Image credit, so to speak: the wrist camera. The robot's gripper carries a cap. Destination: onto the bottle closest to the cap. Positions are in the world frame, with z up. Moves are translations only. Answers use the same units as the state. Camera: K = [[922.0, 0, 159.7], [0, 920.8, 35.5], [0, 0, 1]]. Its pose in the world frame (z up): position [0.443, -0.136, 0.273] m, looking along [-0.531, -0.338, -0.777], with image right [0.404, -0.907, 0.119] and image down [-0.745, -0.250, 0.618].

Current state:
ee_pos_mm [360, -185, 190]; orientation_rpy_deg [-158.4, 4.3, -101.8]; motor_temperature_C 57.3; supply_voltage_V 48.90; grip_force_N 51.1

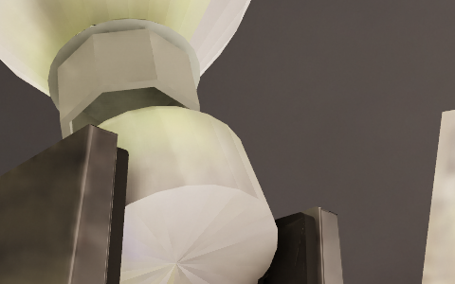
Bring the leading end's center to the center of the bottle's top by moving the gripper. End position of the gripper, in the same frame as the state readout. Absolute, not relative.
[355, -186, 176]
